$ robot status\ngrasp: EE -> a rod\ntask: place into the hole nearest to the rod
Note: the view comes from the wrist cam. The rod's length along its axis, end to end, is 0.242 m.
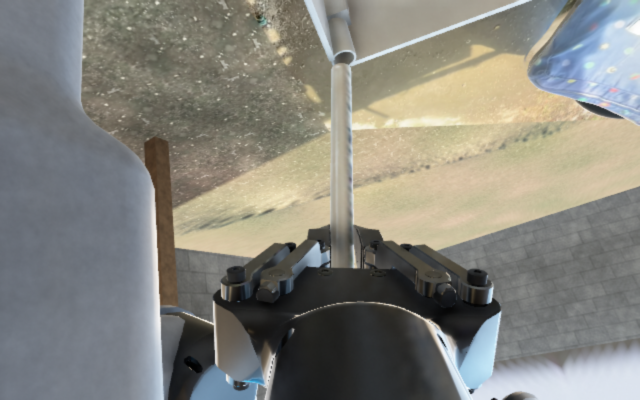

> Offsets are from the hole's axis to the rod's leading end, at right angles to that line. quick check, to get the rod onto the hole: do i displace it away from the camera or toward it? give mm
toward the camera, 5 mm

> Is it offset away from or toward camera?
Away

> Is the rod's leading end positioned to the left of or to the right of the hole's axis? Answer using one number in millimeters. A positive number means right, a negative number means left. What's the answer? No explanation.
-4

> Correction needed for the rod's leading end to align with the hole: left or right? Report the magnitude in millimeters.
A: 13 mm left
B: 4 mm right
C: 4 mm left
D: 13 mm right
B

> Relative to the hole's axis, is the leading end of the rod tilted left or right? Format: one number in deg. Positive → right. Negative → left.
+11.9

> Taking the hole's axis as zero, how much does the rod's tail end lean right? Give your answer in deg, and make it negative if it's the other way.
-11.9

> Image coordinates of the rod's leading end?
(341, 69)

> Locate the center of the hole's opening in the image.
(343, 59)

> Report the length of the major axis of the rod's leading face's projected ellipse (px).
20

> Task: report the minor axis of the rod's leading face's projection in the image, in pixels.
13

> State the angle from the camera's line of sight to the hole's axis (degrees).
50.3

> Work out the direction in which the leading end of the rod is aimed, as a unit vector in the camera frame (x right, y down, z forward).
[0.02, -0.93, 0.36]

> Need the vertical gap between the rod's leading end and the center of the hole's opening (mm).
3

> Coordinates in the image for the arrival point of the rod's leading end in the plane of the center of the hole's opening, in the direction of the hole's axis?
(340, 65)

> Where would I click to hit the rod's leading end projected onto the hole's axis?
(344, 63)

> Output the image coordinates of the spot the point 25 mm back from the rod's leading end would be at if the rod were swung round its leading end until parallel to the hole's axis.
(348, 97)

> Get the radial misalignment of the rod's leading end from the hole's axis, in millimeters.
6
